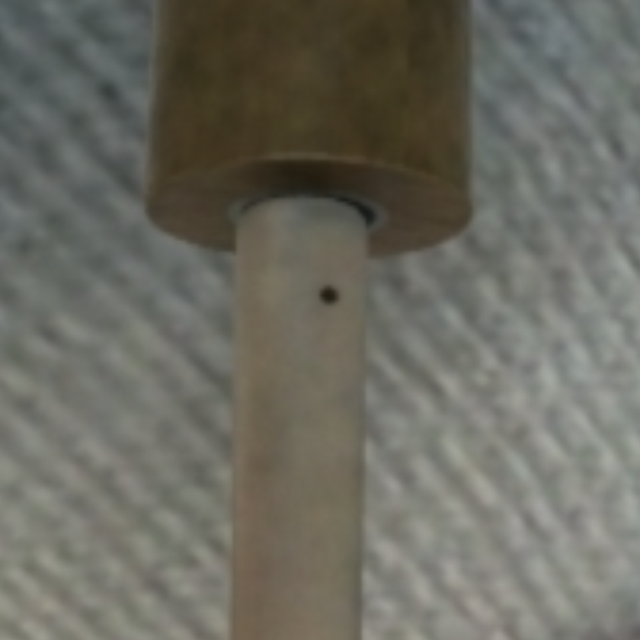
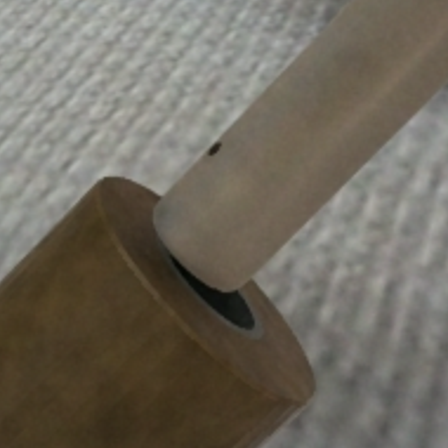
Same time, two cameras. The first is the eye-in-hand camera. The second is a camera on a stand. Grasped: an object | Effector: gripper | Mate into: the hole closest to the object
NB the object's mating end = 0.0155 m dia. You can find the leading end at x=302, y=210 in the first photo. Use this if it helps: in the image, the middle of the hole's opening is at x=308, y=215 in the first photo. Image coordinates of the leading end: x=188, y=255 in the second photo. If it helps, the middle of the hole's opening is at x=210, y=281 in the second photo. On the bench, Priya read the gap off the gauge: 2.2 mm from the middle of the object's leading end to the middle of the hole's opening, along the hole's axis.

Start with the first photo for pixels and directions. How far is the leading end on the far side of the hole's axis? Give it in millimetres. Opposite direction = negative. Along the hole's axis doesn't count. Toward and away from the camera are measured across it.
-8.2

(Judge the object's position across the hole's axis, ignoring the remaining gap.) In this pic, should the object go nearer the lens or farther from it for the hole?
Farther

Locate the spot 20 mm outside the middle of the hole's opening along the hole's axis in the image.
x=304, y=363

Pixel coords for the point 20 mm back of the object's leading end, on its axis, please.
x=299, y=366

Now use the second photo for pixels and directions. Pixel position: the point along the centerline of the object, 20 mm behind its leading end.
x=295, y=146

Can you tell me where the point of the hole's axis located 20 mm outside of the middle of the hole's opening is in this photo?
x=313, y=180

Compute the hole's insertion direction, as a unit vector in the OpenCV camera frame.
[-0.69, 0.70, 0.15]

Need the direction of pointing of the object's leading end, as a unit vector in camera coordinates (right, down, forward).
[-0.69, 0.71, 0.15]

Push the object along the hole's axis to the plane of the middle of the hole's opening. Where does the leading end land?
x=176, y=267

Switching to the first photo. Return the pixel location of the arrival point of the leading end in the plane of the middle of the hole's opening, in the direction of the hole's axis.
x=302, y=194
